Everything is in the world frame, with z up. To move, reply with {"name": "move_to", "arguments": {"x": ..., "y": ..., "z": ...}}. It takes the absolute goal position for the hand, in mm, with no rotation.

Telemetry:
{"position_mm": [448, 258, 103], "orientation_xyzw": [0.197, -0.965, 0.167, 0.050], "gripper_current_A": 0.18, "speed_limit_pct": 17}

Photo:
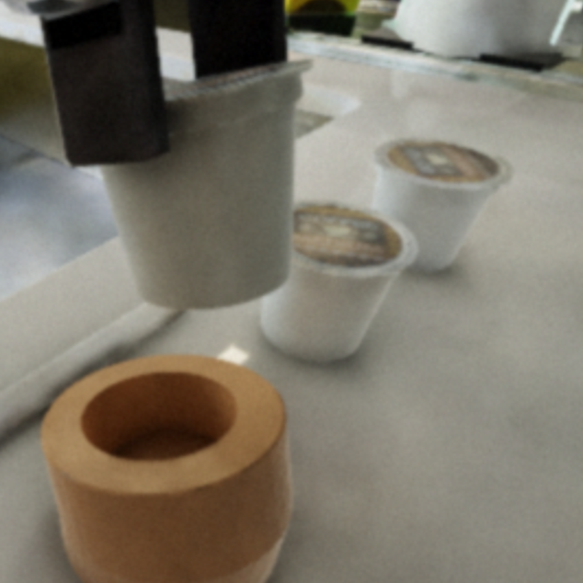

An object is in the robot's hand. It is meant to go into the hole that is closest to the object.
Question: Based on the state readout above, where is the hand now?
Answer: [448, 258, 103]

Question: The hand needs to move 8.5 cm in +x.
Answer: {"name": "move_to", "arguments": {"x": 533, "y": 258, "z": 103}}

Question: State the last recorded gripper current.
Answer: 0.18 A
